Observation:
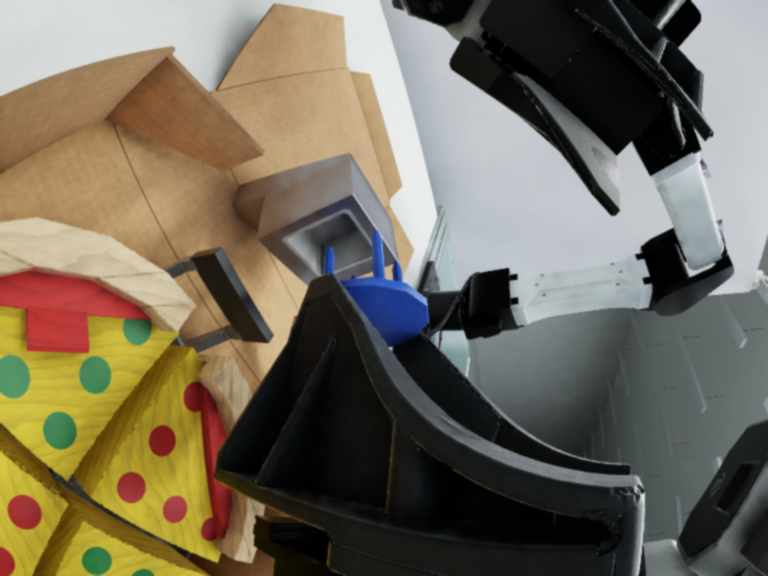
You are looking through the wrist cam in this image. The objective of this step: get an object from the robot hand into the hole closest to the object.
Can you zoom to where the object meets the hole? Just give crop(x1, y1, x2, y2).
crop(280, 170, 530, 420)
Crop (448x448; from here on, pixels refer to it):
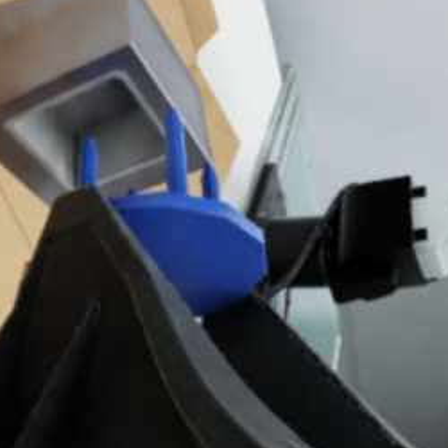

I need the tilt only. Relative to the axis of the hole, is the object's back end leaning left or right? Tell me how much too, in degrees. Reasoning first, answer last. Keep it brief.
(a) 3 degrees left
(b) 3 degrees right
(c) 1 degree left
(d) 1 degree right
Leading end at (150, 152)
30 mm back along its center line: (153, 245)
If it were straight, that would be at (160, 245)
The difference has a component of 6.3 px left
At about 4.14 px/mm, that's 6.3 / 4.14 = 1.5 mm
Its back end leans asin(1.5 / 30) = 3° that way, so its leading end points right
So: a

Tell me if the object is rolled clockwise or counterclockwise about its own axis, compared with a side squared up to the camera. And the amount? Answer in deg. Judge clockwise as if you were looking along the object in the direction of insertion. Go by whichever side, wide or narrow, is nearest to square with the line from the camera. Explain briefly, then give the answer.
Across its leading end, its midline runs from (107, 168) to (195, 137)
Square to the camera, that would run from (101, 154) to (199, 151)
So it's rolled about 25° counterclockwise
So: counterclockwise, 25 degrees

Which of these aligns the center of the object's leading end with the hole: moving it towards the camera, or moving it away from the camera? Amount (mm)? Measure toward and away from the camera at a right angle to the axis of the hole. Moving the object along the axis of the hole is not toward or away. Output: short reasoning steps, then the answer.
Leading end at (150, 152), hole at (94, 137)
Gap along the axis ≈ 5.0 mm
Pushed straight in, it lands at (148, 139)
Its miss has a component of 4.9 px away from the camera
Scale that way ≈ 2.48 px/mm
Offset = 4.9 / 2.48 = 2.0 mm
So: towards, 2.0 mm

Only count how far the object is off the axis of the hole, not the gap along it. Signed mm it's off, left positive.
-14.9 mm
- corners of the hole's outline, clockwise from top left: (9, 124), (118, 74), (174, 151), (75, 190)
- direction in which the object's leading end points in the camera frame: [-0.06, -0.81, 0.59]
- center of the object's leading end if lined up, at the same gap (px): (94, 151)
